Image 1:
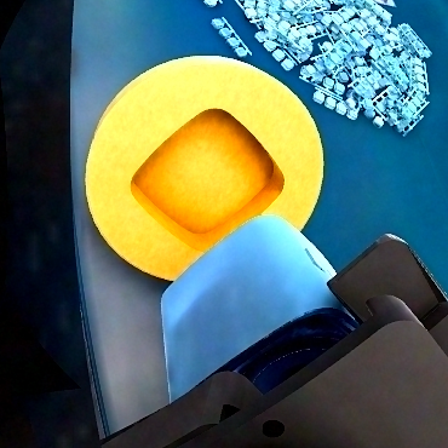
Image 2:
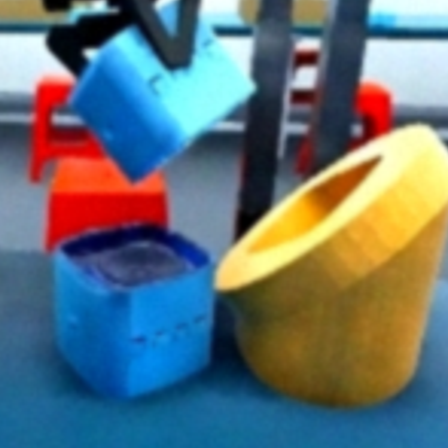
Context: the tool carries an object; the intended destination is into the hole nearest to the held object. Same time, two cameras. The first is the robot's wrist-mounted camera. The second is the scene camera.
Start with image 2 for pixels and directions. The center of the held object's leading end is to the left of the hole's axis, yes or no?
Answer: yes

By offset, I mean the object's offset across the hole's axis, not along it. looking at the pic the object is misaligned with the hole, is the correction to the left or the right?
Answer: to the right

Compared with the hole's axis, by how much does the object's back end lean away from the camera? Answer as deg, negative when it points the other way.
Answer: +1

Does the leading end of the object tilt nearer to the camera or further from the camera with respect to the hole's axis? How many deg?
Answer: 1° nearer

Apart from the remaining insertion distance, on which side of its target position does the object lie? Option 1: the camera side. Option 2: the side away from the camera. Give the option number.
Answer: 1

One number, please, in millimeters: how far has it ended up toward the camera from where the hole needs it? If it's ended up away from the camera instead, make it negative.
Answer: +7 mm

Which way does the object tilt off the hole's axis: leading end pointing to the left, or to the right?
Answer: left

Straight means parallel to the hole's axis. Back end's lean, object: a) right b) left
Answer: a
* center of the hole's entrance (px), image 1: [209, 185]
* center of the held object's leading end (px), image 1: [255, 296]
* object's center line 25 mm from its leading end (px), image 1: [269, 331]
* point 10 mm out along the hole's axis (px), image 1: [212, 192]
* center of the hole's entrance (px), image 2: [310, 207]
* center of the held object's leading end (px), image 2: [192, 140]
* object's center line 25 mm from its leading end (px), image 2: [165, 105]
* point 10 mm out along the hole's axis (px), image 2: [299, 193]
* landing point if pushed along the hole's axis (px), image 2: [274, 238]
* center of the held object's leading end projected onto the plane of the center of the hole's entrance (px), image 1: [224, 222]
